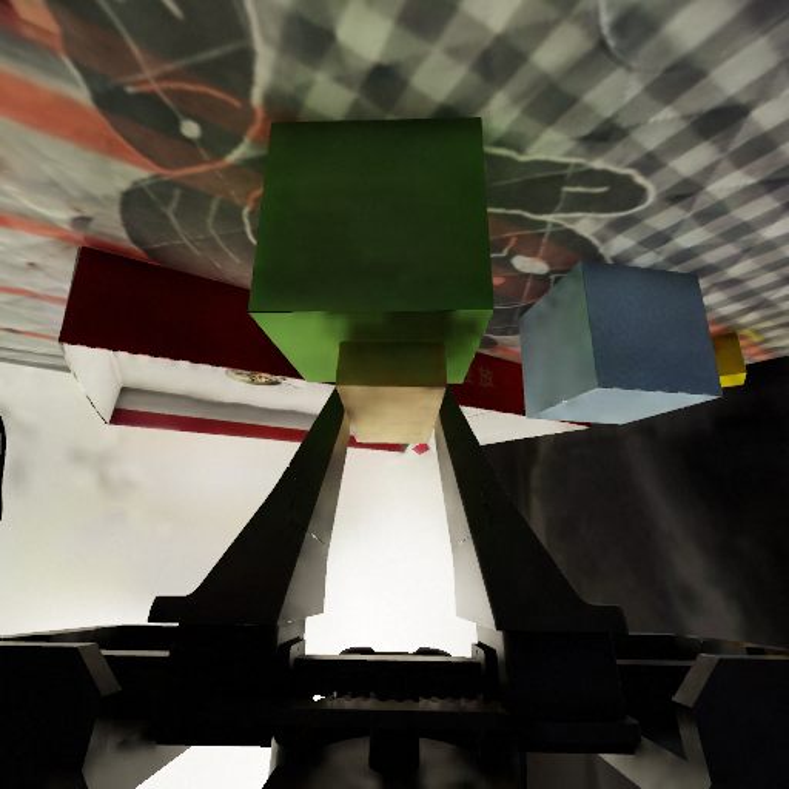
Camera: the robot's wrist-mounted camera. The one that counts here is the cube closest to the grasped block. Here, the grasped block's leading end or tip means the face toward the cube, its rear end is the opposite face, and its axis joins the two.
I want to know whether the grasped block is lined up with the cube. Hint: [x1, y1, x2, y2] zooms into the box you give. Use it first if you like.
[110, 80, 540, 510]
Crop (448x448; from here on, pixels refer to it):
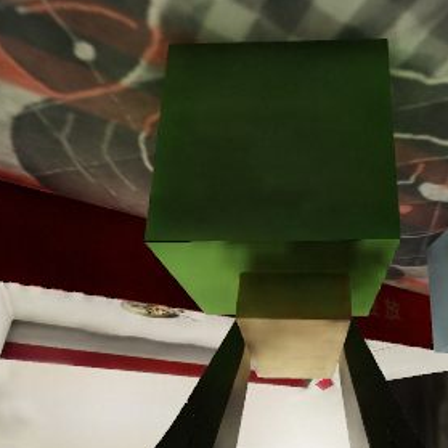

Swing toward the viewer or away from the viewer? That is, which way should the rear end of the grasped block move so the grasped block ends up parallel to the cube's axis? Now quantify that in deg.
5.4° away

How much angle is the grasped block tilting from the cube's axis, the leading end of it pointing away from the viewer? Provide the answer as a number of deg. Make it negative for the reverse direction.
5.4
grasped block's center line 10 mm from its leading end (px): (294, 344)
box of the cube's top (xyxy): [141, 240, 403, 316]
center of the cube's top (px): (280, 287)

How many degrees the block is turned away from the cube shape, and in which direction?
1.7° clockwise

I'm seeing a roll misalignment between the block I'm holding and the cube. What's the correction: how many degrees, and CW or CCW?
1.7° CCW
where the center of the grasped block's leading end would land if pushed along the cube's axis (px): (295, 303)

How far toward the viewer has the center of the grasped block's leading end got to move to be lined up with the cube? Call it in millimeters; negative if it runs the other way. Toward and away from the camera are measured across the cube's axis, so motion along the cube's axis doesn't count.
14.3
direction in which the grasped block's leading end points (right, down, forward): [0.02, -0.93, 0.36]
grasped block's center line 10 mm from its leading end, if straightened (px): (294, 344)
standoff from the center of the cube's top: 4.4 mm
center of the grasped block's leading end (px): (295, 315)
